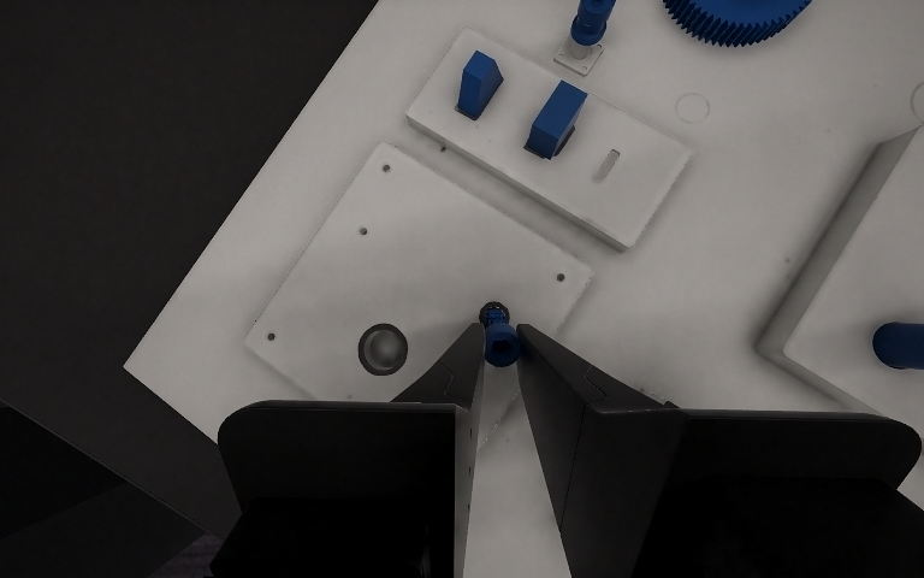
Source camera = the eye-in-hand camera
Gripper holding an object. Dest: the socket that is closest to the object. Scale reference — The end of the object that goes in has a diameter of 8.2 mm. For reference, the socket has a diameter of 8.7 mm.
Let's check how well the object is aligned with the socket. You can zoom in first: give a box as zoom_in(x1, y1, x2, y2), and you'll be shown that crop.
zoom_in(400, 250, 530, 380)
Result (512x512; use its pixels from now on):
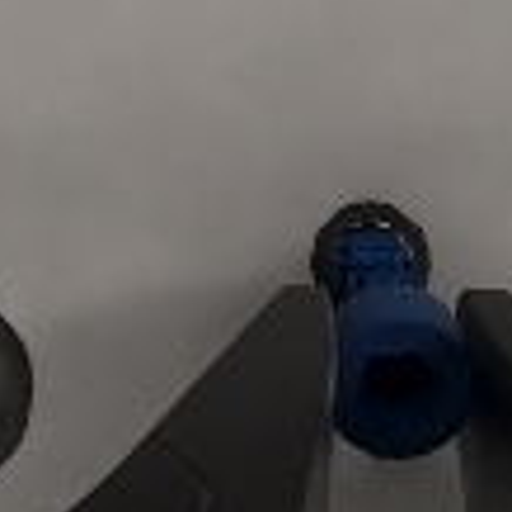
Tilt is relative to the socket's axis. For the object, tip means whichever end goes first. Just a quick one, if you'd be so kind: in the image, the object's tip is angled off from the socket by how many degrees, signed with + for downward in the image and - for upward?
-21°
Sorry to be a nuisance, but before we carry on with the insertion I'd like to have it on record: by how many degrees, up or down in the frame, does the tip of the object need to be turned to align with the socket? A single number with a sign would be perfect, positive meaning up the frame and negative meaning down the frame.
-21°
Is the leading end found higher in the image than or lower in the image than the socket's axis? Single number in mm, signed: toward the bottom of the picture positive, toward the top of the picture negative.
0
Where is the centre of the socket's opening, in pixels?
(370, 262)
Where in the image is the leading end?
(371, 265)
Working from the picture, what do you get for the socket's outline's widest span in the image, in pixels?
84 px
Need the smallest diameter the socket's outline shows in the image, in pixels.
81 px
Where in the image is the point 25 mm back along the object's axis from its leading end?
(395, 371)
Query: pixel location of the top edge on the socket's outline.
(370, 220)
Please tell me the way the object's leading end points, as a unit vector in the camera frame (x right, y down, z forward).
[0.02, -0.27, 0.96]
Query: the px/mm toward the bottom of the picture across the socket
9.5
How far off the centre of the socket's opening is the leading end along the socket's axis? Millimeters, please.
Can't tell exactly from nearly end-on: probably 0 to 13 mm. A look from the side would settle it.
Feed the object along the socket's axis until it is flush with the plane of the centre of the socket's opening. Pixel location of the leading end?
(371, 265)
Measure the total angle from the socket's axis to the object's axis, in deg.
21°
